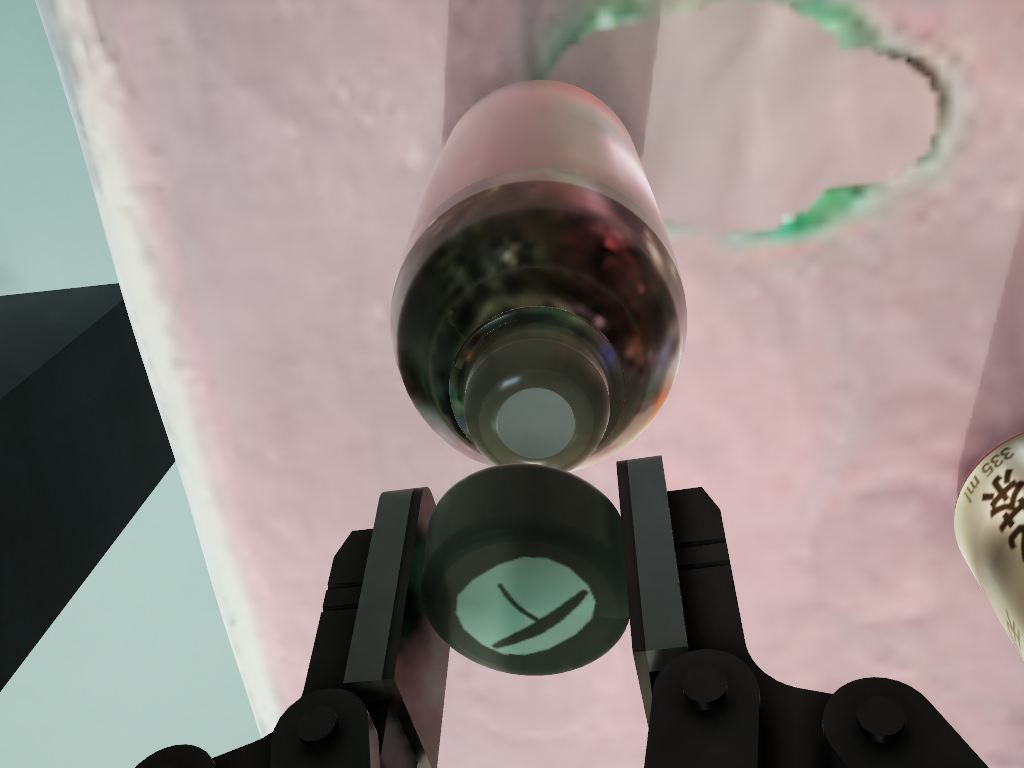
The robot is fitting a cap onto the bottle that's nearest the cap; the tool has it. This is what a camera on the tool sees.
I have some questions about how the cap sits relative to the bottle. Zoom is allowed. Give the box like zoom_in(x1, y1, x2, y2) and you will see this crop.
zoom_in(340, 300, 780, 740)
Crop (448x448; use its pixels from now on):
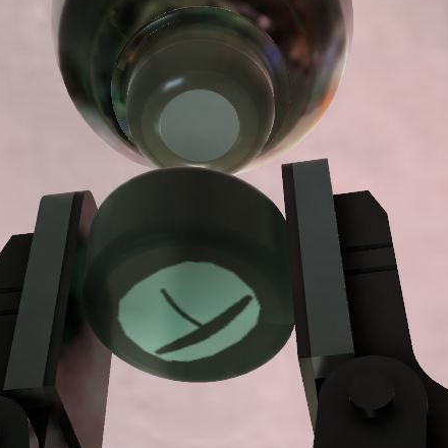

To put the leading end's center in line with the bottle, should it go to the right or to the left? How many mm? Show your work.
Leading end at (191, 240), bottle at (199, 125)
Gap along the axis ≈ 32.8 mm
Pushed straight on, it lands at (199, 144)
Its miss has a component of 1.7 px to the right
Scale that way ≈ 5.83 px/mm
Offset = 1.7 / 5.83 = 0.3 mm
Final answer: Left, 0.3 mm

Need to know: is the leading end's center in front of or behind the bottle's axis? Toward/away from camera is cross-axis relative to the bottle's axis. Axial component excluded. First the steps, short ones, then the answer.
Leading end at (191, 240), bottle at (199, 125)
Gap along the axis ≈ 32.8 mm
Pushed straight on, it lands at (199, 144)
Its miss has a component of 18.9 px away from the viewer
Scale that way ≈ 5.3 px/mm
Offset = 18.9 / 5.3 = 3.6 mm
Final answer: Behind

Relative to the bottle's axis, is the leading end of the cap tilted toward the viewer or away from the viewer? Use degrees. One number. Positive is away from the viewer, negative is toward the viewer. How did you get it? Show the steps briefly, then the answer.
If it were straight, the cap would be seen about 30° from end-on
It's seen about 40° from end-on
Its tail end leans 40 - 30 = 10° away from the viewer, so its leading end points toward the viewer
Final answer: -10
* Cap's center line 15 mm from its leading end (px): (187, 312)
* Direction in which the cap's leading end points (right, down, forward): [0.05, -0.53, 0.85]
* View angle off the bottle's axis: 24 deg
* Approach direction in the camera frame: [0.05, -0.38, 0.92]
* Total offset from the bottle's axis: 3.6 mm
